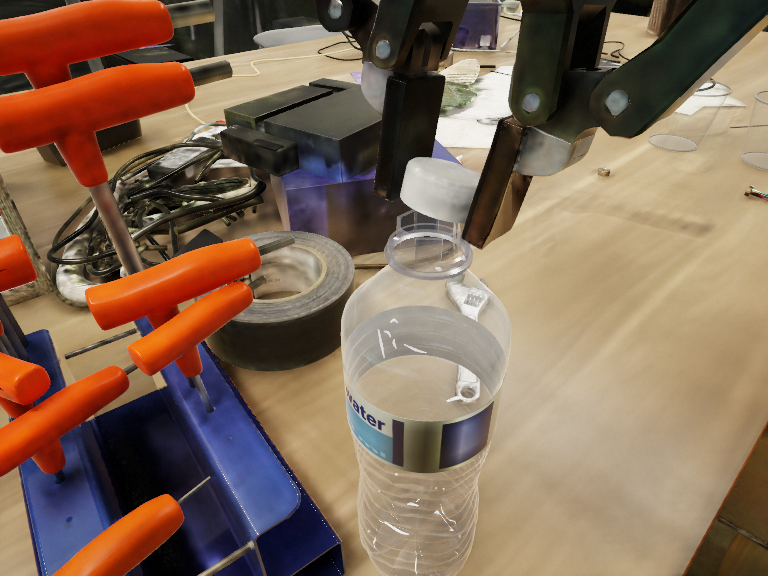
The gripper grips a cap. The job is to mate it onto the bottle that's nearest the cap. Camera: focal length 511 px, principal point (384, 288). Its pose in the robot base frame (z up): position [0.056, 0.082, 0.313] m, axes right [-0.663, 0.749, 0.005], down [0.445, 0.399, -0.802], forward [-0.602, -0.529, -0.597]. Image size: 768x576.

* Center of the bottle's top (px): (428, 223)
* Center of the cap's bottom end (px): (440, 205)
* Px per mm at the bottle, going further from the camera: 1.5
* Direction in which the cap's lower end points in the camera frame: [-0.24, 0.85, 0.48]
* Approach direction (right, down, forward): [0.00, 0.80, 0.60]
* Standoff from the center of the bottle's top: 6 mm
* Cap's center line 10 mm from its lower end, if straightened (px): (442, 175)
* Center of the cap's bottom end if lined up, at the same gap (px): (429, 206)
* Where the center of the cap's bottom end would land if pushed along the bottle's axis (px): (438, 222)
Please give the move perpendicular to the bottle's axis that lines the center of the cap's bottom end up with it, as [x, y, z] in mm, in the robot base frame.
[2.7, -2.2, 0.0]
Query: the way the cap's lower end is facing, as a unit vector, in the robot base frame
[0.25, -0.10, -0.96]
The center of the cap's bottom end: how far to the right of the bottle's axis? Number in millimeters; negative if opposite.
3
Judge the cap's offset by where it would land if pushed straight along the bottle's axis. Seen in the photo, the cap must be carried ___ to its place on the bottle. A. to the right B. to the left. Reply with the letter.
B
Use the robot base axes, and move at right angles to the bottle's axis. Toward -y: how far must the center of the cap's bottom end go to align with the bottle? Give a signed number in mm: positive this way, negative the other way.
2
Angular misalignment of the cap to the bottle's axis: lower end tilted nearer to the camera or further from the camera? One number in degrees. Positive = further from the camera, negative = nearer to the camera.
-9
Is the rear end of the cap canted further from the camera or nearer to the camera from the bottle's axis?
Further
